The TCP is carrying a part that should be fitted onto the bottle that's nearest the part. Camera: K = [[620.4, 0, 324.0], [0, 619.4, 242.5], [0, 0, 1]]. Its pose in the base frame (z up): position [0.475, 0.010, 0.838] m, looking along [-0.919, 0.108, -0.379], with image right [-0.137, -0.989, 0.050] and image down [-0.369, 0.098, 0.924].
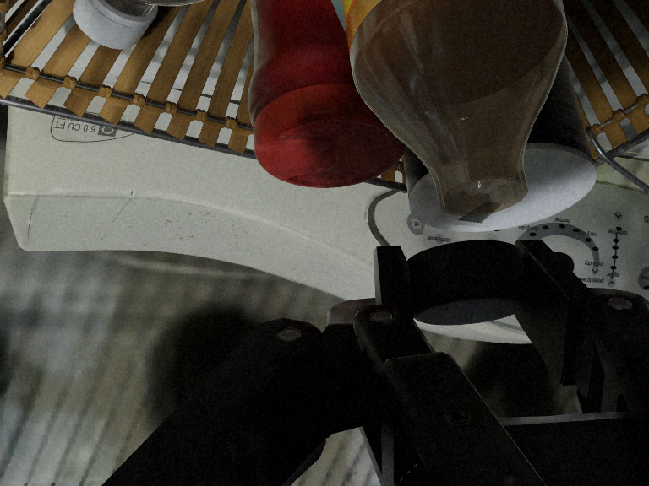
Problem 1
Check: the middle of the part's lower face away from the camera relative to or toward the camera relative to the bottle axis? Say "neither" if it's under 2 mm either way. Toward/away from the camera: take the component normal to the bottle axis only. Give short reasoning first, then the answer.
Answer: Leading end at [461, 260], bottle at [483, 197]
Gap along the axis ≈ 25.1 mm
Pushed straight on, it lands at [448, 175]
Its miss has a component of 28.2 px toward the camera
Scale that way ≈ 1.53 px/mm
Offset = 28.2 / 1.53 = 18.4 mm
Final answer: Toward
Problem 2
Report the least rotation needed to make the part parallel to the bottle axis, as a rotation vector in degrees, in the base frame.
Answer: [0, 1, 0]
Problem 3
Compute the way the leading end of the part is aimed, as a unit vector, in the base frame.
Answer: [0.02, 0.00, -1.00]
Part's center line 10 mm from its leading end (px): [466, 297]
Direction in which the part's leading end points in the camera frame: [-0.05, -0.93, 0.36]
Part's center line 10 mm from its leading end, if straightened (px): [466, 297]
